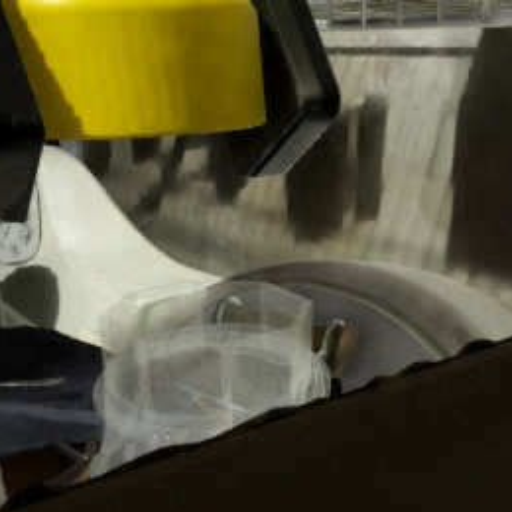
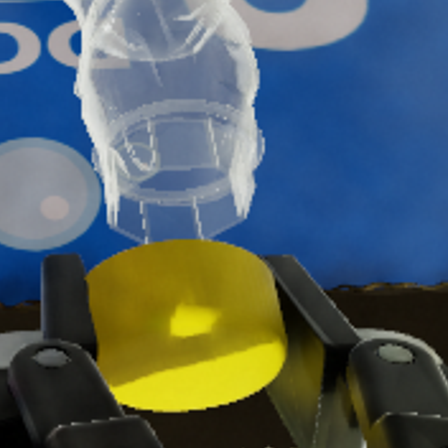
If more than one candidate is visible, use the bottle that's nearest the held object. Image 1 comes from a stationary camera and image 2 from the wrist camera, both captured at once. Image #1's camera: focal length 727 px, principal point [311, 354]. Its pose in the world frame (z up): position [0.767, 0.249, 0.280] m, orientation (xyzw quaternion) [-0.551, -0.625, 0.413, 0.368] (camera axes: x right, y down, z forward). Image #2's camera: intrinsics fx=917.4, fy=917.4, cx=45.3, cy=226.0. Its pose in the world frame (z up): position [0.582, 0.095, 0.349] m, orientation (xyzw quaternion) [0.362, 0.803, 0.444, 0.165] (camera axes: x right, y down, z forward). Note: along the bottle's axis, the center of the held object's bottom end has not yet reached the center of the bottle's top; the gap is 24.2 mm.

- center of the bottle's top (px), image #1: [209, 308]
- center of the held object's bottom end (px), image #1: [133, 130]
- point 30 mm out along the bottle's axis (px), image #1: [197, 85]
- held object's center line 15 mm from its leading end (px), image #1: [118, 7]
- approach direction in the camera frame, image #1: [0.00, 0.92, 0.39]
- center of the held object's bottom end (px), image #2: [174, 293]
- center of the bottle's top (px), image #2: [180, 207]
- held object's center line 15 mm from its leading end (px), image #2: [185, 368]
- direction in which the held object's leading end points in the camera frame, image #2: [-0.04, -0.80, 0.60]
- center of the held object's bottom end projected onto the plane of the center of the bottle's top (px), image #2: [157, 184]
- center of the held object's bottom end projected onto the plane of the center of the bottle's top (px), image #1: [148, 300]

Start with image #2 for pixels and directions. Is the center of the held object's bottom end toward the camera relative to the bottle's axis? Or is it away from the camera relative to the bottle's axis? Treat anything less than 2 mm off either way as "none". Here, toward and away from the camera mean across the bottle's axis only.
toward

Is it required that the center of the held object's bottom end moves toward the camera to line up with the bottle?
no

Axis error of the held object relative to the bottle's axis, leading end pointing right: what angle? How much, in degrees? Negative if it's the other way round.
0

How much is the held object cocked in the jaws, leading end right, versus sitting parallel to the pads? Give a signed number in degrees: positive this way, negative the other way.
-1

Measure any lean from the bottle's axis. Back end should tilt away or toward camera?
away

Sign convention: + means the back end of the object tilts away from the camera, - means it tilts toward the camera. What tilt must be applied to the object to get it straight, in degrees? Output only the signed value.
+3

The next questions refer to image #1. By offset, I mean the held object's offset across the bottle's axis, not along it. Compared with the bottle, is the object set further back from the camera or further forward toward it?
Further back

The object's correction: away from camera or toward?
Toward the camera.
